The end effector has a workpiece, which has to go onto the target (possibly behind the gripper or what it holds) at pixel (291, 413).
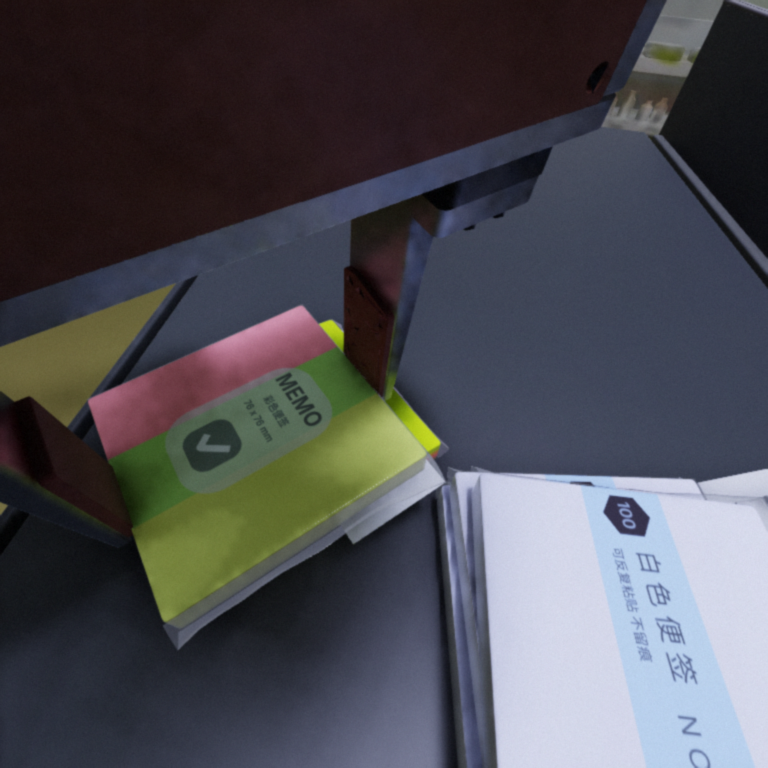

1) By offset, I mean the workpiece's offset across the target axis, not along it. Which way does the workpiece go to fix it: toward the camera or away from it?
Away from the camera, 14.9 mm.
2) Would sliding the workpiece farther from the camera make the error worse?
No
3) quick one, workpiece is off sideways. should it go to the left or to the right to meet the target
to the right
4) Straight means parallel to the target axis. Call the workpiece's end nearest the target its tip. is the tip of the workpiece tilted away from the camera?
yes
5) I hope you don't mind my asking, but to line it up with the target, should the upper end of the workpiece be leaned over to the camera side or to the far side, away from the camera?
Far side
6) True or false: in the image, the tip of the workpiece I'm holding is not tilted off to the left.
True
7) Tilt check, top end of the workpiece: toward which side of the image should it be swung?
Right
